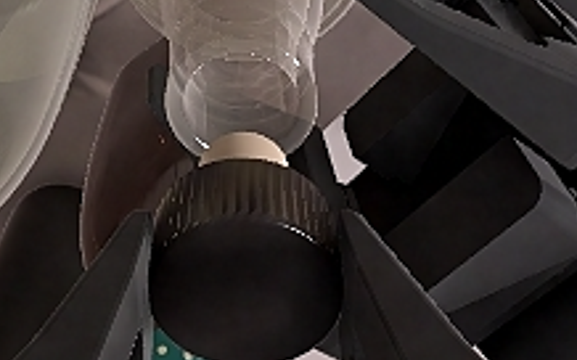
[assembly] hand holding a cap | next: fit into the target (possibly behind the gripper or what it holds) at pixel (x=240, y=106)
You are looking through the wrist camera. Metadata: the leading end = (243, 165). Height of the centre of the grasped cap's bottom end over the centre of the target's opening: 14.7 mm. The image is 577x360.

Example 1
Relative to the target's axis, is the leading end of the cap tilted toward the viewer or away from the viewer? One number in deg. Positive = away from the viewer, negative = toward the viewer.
-0.9

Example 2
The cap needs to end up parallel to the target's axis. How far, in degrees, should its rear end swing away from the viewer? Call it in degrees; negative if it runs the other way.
-0.9

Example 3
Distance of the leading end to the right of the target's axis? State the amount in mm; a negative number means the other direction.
0.4

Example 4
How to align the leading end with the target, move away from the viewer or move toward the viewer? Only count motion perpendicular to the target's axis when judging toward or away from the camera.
toward

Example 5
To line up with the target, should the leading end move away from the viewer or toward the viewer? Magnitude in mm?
toward, 2.1 mm

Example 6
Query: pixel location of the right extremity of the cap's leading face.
(287, 165)

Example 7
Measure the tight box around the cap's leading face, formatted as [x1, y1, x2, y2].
[199, 128, 286, 200]

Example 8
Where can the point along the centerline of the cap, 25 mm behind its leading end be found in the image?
(244, 284)

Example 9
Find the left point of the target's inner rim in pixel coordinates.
(182, 105)

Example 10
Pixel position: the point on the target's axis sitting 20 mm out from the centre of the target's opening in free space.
(240, 175)

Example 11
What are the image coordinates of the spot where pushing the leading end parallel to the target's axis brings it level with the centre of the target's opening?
(243, 115)

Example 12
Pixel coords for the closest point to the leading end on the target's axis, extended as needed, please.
(240, 155)
